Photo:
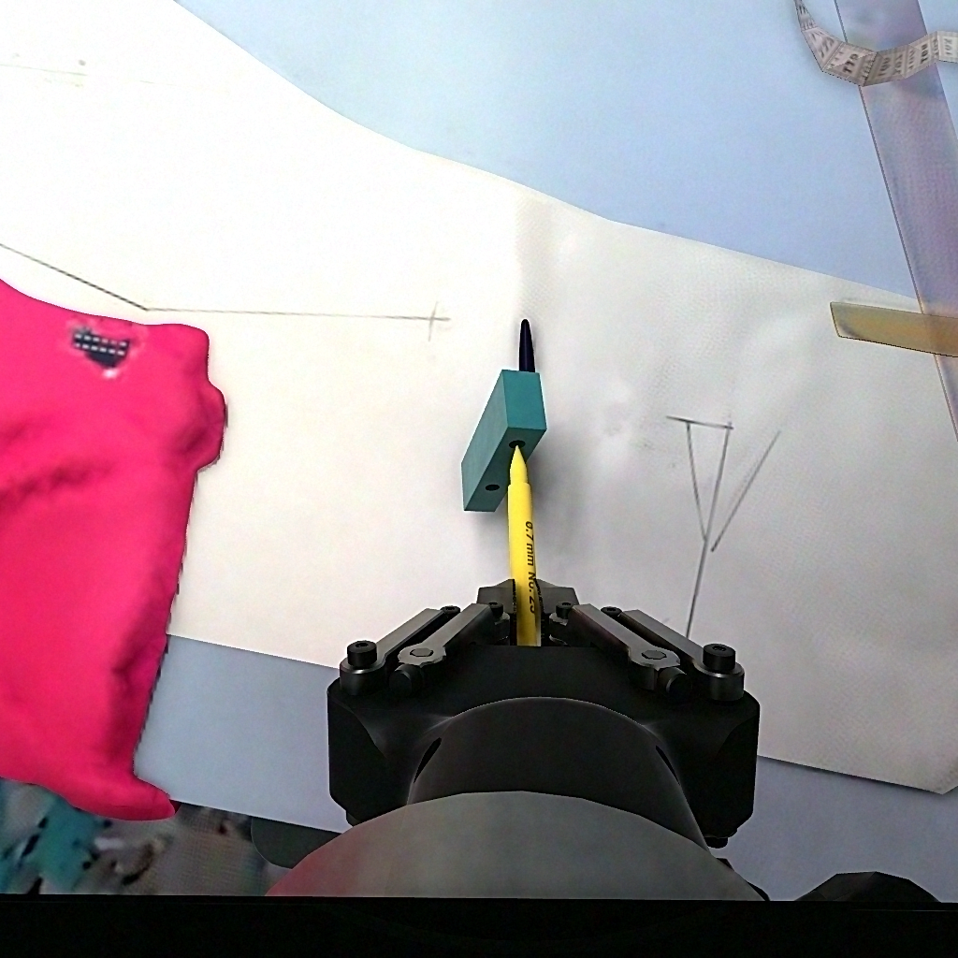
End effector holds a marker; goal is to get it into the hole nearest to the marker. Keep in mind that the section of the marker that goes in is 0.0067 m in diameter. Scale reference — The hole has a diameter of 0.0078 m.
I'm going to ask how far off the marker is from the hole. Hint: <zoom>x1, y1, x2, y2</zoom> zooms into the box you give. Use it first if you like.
<zoom>470, 410, 570, 510</zoom>
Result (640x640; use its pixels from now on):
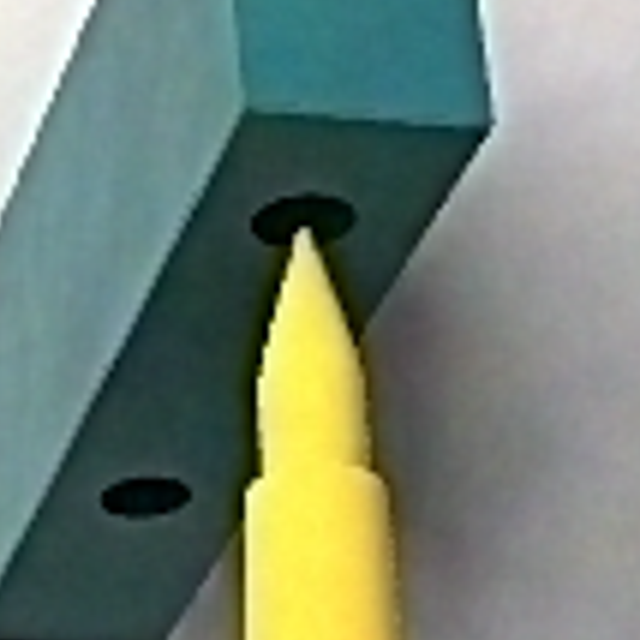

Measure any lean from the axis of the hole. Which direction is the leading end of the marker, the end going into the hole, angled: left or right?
right

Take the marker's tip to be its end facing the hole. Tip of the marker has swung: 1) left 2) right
2

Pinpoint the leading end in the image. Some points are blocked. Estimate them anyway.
(304, 227)

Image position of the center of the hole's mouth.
(303, 221)

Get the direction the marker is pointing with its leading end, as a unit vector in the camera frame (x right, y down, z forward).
[-0.01, -0.88, 0.47]

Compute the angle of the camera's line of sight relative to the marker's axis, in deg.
59°

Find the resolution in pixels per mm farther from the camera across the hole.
6.8

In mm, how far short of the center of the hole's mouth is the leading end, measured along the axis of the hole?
1.5 mm

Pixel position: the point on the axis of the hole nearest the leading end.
(305, 239)

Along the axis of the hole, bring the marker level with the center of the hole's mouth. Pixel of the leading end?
(302, 210)

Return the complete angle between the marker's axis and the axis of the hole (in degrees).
3°
